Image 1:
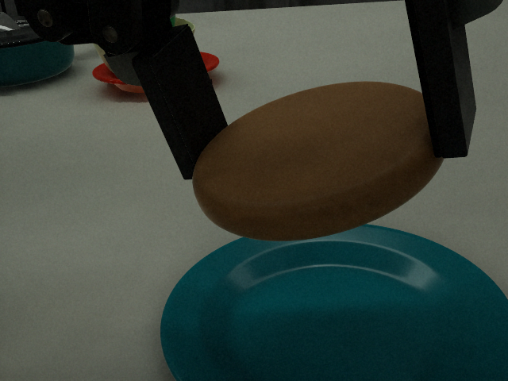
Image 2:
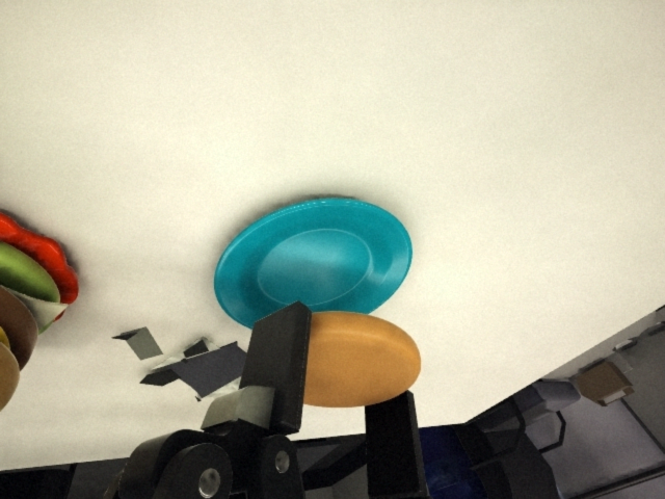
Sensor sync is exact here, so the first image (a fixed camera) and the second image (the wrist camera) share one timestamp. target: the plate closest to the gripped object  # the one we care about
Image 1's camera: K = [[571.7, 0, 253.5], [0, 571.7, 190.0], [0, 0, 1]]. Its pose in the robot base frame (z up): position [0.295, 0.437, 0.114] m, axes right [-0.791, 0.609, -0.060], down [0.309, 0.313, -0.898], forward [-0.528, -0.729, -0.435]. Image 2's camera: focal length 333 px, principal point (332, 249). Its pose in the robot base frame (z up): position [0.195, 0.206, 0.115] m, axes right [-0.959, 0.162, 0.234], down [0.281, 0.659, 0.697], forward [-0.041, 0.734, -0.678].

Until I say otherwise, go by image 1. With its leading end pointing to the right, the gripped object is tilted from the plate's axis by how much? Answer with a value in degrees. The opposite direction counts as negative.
13

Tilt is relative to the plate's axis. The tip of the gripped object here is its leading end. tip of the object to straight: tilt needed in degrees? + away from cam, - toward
-7°

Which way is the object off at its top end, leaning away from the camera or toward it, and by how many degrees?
Toward the camera, 7°

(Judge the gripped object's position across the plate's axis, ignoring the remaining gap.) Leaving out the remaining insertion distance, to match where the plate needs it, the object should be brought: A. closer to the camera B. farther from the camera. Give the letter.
A
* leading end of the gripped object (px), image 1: (318, 167)
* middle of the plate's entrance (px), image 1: (331, 304)
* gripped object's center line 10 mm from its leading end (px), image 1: (309, 134)
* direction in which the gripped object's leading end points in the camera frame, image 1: [0.29, 0.82, 0.50]
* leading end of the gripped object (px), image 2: (336, 354)
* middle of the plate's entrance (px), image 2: (318, 281)
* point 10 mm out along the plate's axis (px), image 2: (322, 296)
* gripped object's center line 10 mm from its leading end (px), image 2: (336, 377)
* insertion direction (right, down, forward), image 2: [-0.23, -0.70, 0.68]
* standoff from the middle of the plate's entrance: 42.5 mm
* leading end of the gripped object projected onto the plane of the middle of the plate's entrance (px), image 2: (315, 276)
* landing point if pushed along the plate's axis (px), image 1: (320, 298)

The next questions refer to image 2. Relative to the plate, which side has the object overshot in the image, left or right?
Left
